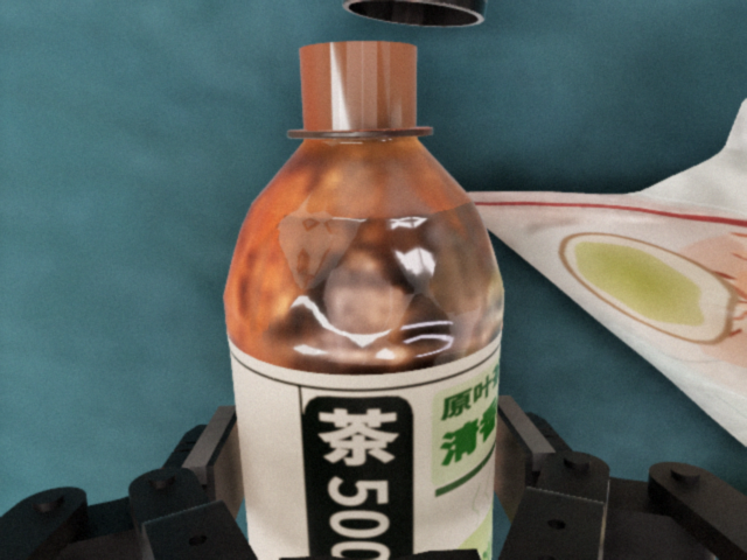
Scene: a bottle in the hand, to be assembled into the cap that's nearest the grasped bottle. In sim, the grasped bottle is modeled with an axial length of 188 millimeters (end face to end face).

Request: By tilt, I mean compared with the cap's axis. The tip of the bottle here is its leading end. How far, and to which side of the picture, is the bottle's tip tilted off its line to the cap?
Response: 7° to the left

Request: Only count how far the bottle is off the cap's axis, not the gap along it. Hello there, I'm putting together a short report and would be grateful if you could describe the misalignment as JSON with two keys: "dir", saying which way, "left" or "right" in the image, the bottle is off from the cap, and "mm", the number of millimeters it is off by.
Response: {"dir": "left", "mm": 11}

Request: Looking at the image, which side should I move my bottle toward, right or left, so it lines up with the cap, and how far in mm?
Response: Right, 11 mm

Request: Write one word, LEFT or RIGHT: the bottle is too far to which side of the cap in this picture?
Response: LEFT
